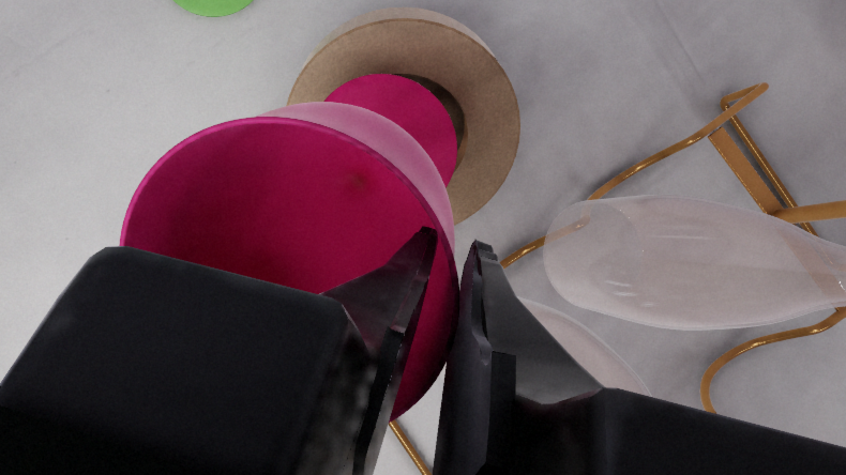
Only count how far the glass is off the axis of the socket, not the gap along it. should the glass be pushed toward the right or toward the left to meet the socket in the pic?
toward the right
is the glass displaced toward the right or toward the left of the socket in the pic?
toward the left
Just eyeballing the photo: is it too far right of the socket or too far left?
It's too far left.
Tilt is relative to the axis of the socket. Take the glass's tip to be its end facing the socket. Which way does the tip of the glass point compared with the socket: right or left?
Right
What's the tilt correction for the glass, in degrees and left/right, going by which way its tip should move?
8° left
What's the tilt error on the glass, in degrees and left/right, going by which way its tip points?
8° right
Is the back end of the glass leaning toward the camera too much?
Yes
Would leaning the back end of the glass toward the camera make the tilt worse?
Yes
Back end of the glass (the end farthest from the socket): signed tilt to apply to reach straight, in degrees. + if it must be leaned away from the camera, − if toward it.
12°
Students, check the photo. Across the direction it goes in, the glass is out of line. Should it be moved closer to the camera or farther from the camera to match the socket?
Farther
